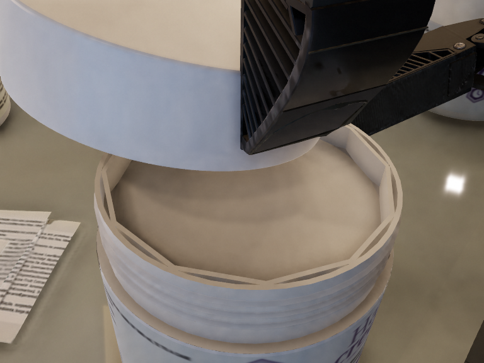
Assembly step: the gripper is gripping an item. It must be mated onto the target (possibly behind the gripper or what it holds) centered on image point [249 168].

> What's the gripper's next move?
Swing the item's upper end 12 deg left and 5 deg to the near side, pivoting on its lower end. Shift the item 24 mm right and 23 mm to the near side. Then slide it straight on.

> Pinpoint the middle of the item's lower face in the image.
(174, 83)

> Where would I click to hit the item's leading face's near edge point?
(164, 166)

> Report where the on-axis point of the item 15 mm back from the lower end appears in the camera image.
(181, 38)

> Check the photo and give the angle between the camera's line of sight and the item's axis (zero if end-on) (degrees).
67 deg

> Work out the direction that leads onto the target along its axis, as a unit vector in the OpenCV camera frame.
[-0.04, 0.77, 0.63]

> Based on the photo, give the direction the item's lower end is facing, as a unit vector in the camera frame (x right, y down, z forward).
[-0.24, 0.81, 0.54]

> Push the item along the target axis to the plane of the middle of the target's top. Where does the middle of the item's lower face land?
(176, 128)
